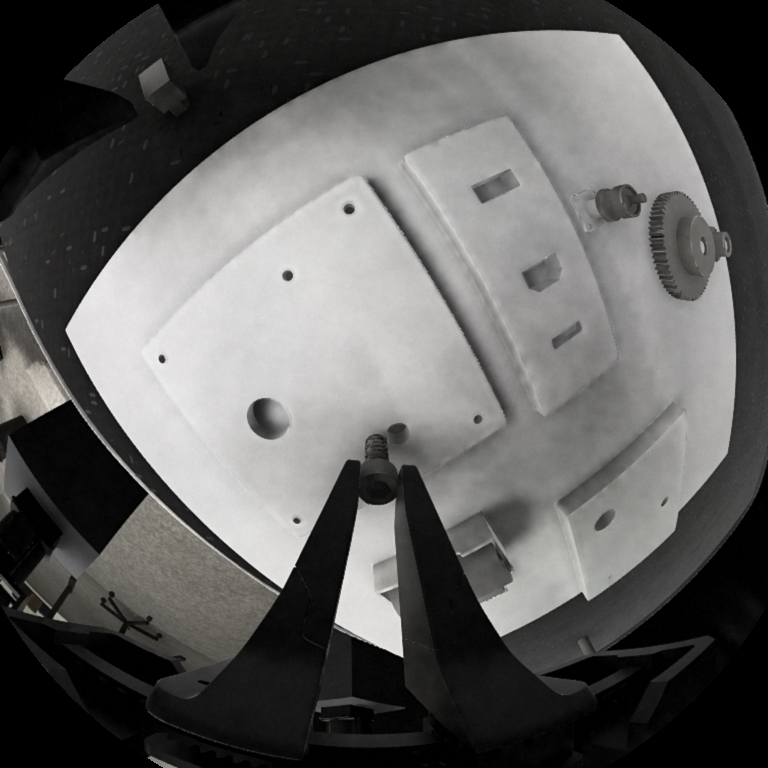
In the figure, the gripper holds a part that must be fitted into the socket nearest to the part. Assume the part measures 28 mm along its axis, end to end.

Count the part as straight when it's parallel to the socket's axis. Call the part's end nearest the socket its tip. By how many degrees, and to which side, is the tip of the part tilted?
2° to the right
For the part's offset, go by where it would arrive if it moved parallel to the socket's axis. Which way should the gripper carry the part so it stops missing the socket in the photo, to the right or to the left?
It should carry it to the right.
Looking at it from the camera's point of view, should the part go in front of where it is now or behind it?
front
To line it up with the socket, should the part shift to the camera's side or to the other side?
the camera's side
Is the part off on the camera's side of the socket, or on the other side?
the other side
